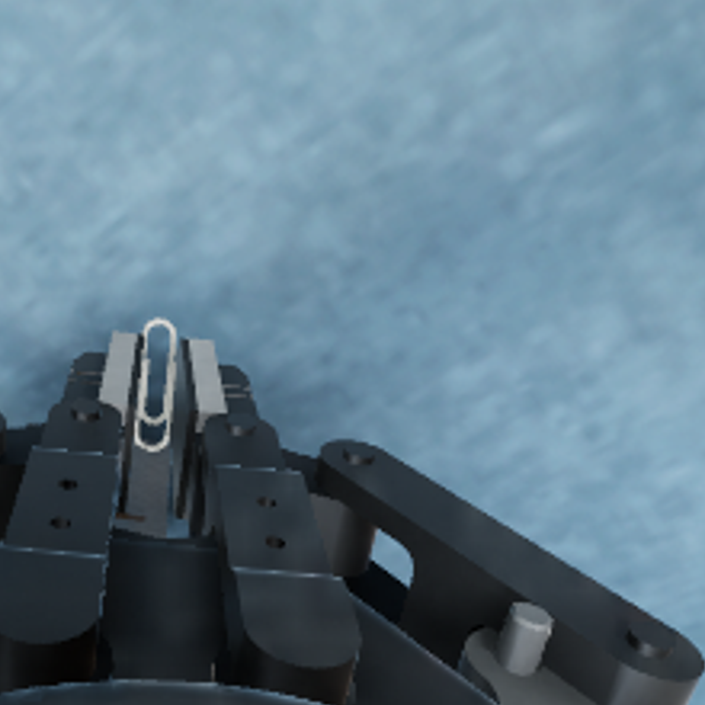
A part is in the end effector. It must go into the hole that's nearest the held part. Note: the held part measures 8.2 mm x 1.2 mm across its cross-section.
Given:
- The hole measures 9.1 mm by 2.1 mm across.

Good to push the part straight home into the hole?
Not yet. Tilt the part's back end 4° to the right and 19° nearer to the camera, pivoting on its leading end. Shift the part 3 mm to the left. Then slide it straight in.
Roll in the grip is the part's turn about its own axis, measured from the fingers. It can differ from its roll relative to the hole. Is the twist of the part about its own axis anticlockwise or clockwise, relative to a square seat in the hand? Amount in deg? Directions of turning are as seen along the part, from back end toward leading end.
Hard to tell from this view: somewhere between 20° clockwise and 15° anticlockwise. A closer look or another angle would help.
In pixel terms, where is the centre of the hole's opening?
(126, 516)
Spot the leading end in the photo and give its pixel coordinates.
(150, 450)
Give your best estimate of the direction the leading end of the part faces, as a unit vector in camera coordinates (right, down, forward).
[-0.09, 0.98, 0.19]
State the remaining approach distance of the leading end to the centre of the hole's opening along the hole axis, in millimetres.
18 mm
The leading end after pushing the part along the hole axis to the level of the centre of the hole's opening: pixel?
(138, 518)
